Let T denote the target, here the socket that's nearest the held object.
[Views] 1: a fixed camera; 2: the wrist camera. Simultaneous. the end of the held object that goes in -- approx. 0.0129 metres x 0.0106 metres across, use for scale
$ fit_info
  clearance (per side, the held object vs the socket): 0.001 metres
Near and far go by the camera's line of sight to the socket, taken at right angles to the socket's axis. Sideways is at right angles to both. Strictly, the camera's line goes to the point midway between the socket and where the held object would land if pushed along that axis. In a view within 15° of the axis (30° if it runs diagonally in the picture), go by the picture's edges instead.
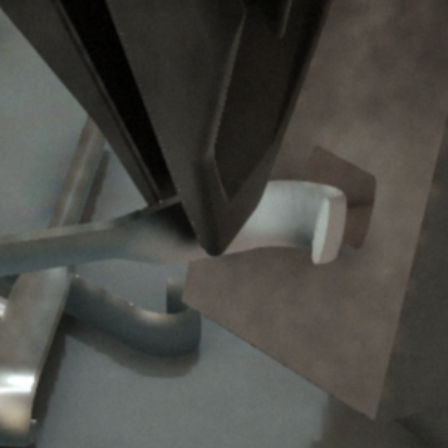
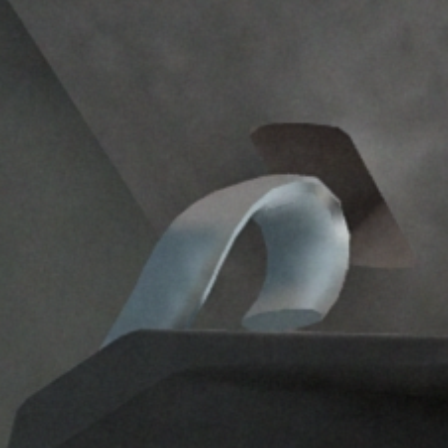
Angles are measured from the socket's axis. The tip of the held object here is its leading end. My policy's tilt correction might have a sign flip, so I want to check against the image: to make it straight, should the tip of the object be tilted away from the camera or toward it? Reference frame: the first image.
The tip should be tilted toward the camera.
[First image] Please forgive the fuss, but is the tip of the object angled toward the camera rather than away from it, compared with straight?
No
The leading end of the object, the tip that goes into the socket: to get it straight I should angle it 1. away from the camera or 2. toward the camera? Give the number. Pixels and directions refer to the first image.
2
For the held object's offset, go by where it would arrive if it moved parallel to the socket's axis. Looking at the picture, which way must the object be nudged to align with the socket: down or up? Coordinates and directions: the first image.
Up
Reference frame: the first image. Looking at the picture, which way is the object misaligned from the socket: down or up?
Down
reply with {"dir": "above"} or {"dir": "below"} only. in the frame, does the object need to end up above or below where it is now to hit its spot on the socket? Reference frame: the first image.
{"dir": "above"}
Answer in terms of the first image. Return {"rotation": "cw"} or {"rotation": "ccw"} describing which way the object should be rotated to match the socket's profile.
{"rotation": "cw"}
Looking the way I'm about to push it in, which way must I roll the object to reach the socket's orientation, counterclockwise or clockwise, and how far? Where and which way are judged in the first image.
Clockwise, 8°.
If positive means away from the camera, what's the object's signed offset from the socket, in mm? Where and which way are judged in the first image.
+2 mm
